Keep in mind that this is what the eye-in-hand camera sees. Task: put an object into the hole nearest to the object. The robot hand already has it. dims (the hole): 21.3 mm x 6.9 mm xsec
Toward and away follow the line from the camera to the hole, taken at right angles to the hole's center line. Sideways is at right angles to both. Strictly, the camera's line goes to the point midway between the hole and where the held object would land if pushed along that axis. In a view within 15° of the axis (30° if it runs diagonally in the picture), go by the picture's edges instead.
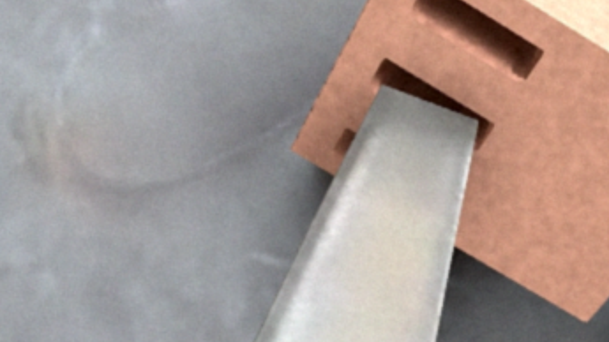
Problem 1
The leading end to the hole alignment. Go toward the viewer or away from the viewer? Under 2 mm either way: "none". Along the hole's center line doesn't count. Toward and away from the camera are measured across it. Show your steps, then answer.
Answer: Leading end at (426, 112), hole at (430, 106)
Gap along the axis ≈ 6.8 mm
Pushed straight in, it lands at (436, 92)
Its miss has a component of 14.9 px toward the viewer
Scale that way ≈ 5.36 px/mm
Offset = 14.9 / 5.36 = 2.8 mm
=> Away
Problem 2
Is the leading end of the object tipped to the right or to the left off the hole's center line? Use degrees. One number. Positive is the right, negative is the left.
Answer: -4
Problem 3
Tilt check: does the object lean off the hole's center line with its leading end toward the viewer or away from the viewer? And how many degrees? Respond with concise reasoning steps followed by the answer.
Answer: Leading end at (426, 112)
50 mm back along its center line: (357, 317)
If it were straight, that would be at (334, 298)
The difference has a component of 7.3 px away from the viewer
At about 5.98 px/mm, that's 7.3 / 5.98 = 1.2 mm
Its back end leans asin(1.2 / 50) = 1° that way, so its leading end points toward the viewer
=> Toward, 1°
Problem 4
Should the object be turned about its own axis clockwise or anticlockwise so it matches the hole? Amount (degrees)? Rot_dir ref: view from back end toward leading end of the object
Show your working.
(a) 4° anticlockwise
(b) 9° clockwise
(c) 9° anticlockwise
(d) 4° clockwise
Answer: Across its leading end, its midline runs from (377, 93) to (475, 130)
Matched to the hole, that would run from (380, 86) to (472, 136)
So it's rolled about 9° anticlockwise
=> b
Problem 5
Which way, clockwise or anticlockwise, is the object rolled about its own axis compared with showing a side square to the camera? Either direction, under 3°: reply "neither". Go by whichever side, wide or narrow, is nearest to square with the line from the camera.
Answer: neither
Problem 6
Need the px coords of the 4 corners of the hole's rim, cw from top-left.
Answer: (384, 56), (496, 124), (475, 154), (366, 89)
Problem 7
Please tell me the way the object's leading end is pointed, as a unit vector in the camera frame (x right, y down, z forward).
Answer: [0.19, -0.66, 0.73]
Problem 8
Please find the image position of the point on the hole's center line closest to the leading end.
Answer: (421, 126)
